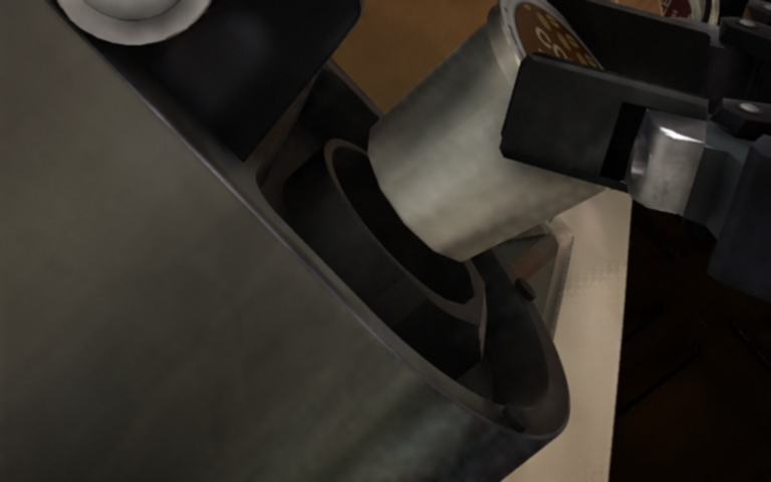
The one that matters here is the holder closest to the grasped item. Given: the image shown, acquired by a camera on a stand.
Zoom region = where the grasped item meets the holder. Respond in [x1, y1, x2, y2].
[220, 60, 520, 360]
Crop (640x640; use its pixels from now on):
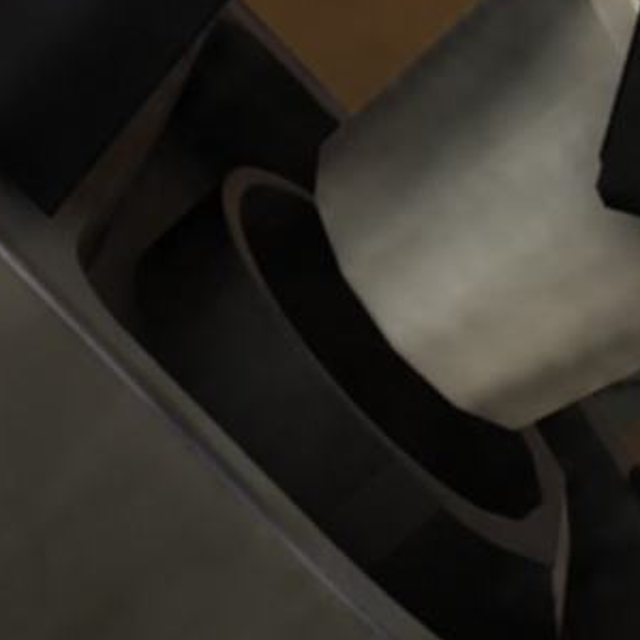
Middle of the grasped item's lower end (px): (428, 284)
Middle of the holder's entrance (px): (390, 352)
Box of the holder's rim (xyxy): [238, 185, 536, 525]
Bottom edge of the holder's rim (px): (533, 517)
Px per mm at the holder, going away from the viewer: 2.8
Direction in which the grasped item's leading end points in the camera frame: [-0.74, 0.52, 0.42]
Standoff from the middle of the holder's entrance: 8 mm
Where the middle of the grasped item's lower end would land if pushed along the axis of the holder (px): (376, 329)

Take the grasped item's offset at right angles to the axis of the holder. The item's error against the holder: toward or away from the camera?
Away

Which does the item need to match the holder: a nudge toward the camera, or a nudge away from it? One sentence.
It needs a nudge toward the camera.

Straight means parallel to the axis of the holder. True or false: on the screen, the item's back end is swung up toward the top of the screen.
False

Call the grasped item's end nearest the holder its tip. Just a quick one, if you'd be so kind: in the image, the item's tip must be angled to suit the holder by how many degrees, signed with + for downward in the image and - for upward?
+5.1°

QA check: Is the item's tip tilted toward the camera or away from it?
The tip is tilted 7.4° away from the camera.
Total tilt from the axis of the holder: 9.0°
